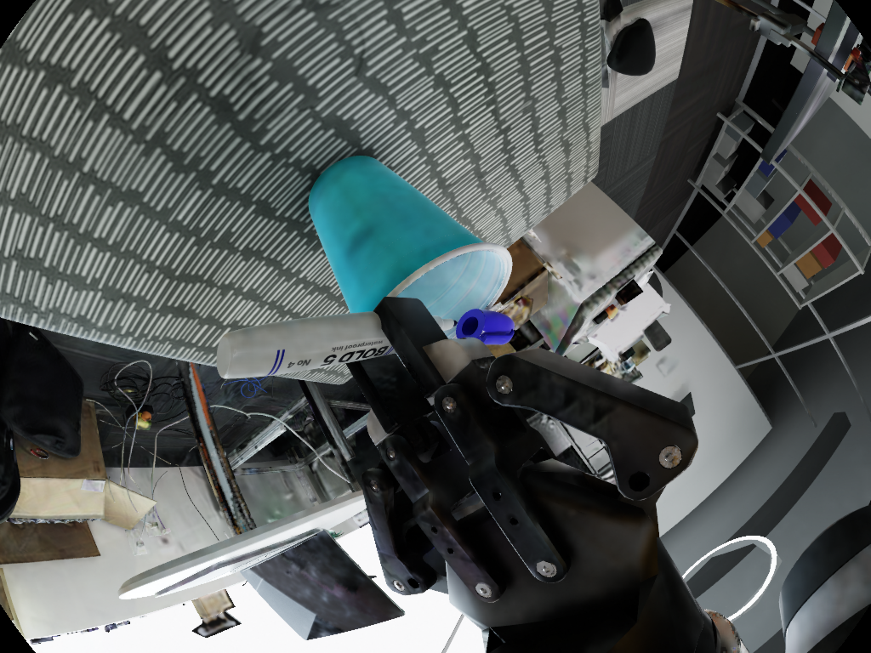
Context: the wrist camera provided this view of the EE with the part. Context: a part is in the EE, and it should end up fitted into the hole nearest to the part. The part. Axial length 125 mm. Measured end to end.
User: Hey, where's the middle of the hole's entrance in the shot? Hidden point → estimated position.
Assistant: x=470, y=326
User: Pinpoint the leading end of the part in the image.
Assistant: x=457, y=323
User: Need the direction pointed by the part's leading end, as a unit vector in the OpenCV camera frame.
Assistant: [0.53, -0.08, 0.84]
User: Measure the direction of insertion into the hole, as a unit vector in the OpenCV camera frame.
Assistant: [0.59, 0.01, 0.81]
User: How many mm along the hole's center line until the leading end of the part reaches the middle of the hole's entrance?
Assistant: 16 mm
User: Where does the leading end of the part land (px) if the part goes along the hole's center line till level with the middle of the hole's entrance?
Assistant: x=472, y=323
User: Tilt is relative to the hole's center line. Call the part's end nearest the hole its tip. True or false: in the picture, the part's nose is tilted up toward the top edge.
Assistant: True
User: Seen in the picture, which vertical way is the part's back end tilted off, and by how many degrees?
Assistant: Down, 5.1°
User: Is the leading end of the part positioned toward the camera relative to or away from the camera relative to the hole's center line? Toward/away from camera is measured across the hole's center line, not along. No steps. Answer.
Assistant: toward
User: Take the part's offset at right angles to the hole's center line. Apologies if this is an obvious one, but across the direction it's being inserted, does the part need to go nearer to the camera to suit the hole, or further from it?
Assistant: further
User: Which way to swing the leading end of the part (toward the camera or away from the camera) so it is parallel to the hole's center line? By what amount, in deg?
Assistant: toward, 4.3 degrees
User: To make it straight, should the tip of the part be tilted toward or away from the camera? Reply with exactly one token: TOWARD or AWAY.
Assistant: TOWARD
